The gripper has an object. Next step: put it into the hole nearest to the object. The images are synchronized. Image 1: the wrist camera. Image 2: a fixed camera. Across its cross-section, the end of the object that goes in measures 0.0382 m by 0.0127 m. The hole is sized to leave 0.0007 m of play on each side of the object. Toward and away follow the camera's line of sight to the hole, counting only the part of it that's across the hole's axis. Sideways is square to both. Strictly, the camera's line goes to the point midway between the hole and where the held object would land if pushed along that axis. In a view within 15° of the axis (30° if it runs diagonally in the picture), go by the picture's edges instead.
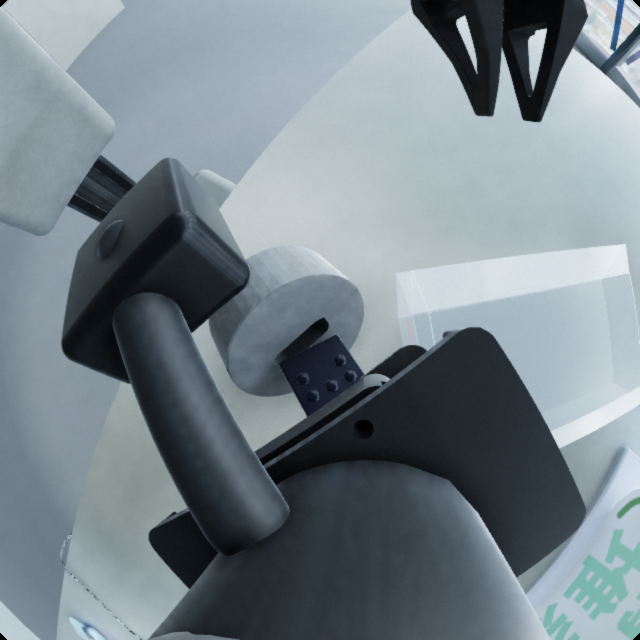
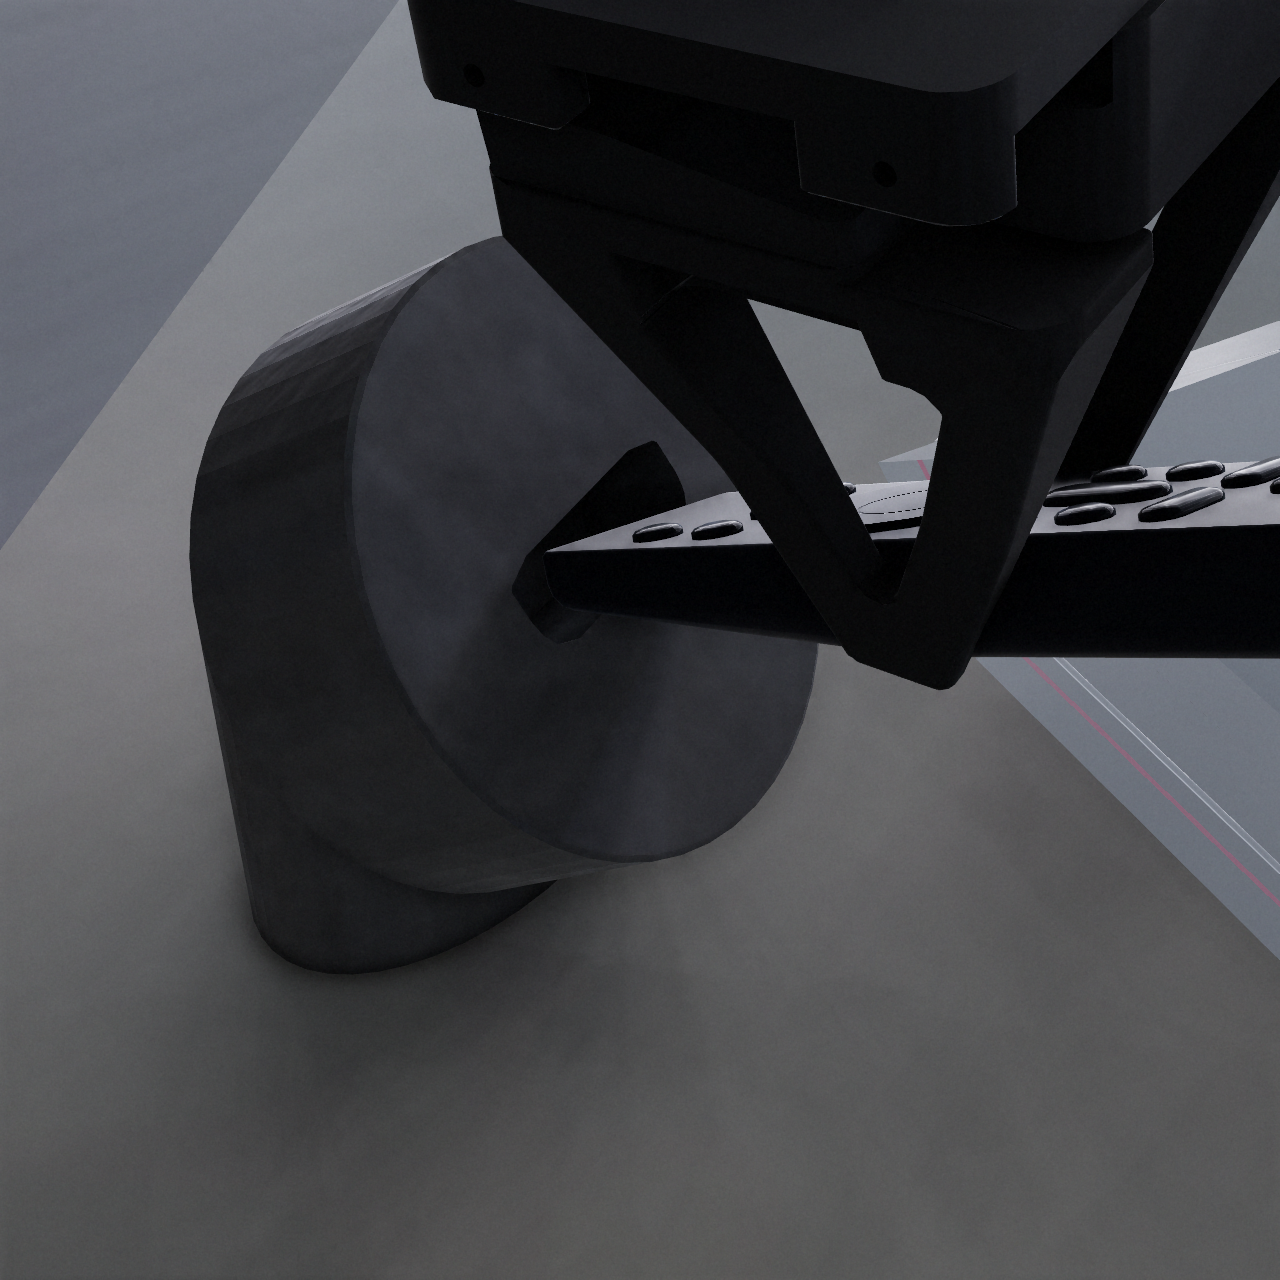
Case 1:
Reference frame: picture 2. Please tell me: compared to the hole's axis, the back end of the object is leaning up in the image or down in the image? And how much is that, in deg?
down, 11°

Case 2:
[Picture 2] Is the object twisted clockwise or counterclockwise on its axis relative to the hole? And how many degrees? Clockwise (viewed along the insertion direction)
clockwise, 21°

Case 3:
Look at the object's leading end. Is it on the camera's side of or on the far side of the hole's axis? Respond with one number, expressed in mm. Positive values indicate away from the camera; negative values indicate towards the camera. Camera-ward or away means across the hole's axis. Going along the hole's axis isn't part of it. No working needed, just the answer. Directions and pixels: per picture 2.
+1

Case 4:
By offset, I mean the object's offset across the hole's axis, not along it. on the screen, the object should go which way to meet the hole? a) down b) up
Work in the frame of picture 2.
b

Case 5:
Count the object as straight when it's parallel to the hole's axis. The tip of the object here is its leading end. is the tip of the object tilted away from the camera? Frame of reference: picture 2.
yes

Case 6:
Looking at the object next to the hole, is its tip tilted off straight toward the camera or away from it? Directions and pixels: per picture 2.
Its tip is tilted off away from the camera.

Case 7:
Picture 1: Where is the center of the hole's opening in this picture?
[301, 343]

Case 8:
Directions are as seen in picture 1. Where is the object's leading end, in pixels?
[308, 351]

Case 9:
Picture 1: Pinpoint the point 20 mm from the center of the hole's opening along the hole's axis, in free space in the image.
[319, 366]

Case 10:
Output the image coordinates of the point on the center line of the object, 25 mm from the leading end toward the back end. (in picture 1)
[329, 386]

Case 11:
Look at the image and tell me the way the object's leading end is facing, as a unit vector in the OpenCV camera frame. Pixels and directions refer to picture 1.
[-0.48, -0.73, 0.49]

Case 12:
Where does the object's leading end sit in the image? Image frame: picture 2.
[640, 552]

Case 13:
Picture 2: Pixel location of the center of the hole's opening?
[604, 542]

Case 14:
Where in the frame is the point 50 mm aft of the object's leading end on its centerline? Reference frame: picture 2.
[916, 547]

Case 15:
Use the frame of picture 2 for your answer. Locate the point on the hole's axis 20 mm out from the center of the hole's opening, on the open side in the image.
[704, 510]

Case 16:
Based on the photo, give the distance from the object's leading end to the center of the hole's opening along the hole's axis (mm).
5 mm

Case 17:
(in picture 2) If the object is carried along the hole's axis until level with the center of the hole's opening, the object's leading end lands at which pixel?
[616, 559]

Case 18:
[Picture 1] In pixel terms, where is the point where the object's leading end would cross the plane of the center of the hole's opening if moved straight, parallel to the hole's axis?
[304, 345]

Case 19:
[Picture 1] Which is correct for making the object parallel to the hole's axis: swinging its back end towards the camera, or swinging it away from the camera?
towards

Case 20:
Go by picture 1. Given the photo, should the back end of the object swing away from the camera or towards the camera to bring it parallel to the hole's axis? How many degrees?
towards, 10°
